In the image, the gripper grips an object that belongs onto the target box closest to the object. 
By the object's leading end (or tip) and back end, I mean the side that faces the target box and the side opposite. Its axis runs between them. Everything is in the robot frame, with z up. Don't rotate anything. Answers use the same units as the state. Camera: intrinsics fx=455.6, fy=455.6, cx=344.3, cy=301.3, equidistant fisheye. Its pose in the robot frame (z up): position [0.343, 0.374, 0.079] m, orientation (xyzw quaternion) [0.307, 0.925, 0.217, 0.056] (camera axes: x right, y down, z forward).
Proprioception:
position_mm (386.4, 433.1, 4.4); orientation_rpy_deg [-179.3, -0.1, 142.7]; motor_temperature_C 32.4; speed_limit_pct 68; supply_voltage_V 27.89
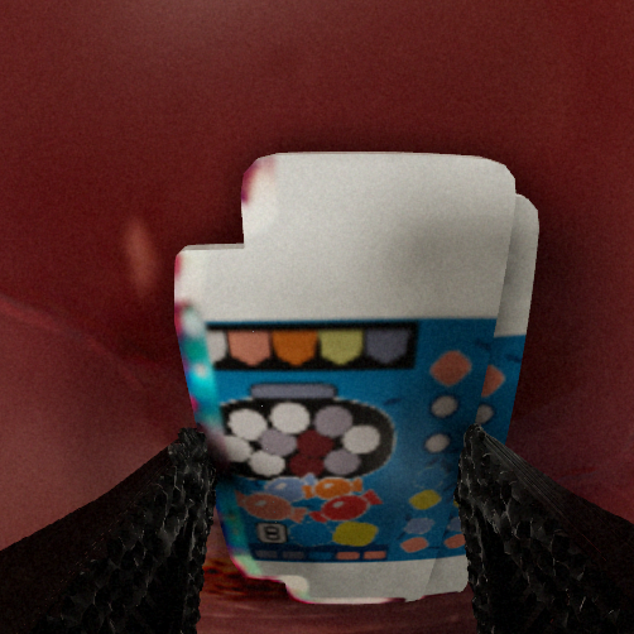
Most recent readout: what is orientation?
[-179.3, -0.1, 142.7]
